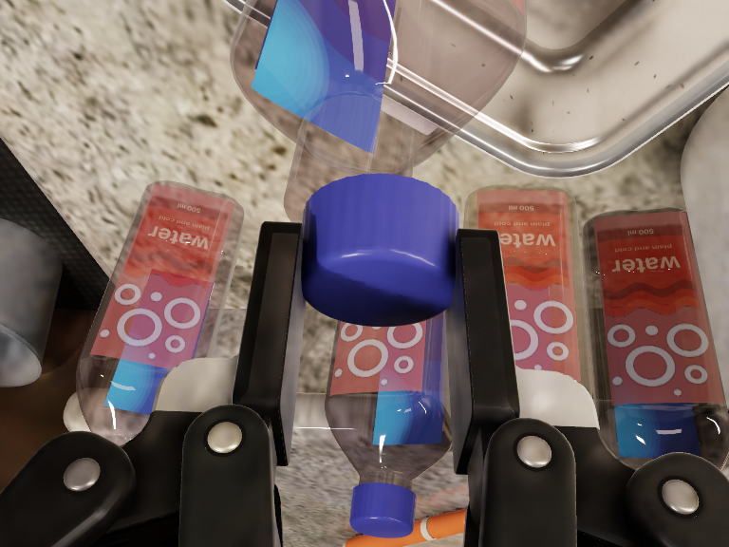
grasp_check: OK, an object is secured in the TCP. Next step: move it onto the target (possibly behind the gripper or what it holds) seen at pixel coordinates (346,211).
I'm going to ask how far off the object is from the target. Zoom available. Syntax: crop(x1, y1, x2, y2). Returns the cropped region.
crop(190, 60, 590, 460)
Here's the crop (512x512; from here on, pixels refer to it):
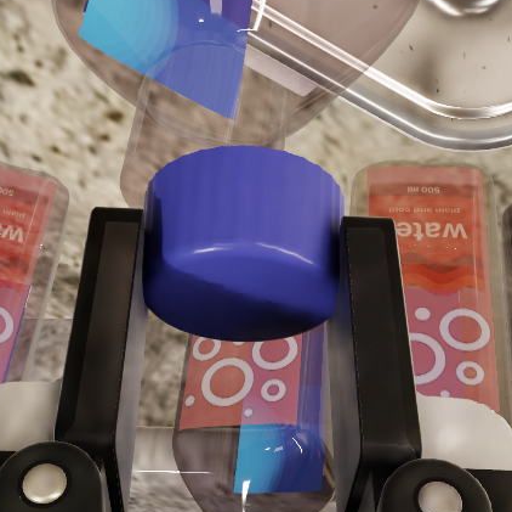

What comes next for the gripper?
Swing the object's tail end 4° left and 6° closer to the camera, pivoting on its leading end. Move the object 7.1 mm left and 2.4 mm farther from the camera. Then guide it straight on.
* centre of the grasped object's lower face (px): (244, 206)
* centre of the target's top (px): (200, 194)
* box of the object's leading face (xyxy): [144, 145, 344, 257]
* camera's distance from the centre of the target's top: 14.5 cm
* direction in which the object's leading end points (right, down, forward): [0.04, -0.87, 0.49]
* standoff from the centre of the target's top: 3.1 mm
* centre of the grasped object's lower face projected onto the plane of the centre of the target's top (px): (245, 191)
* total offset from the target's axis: 7.5 mm
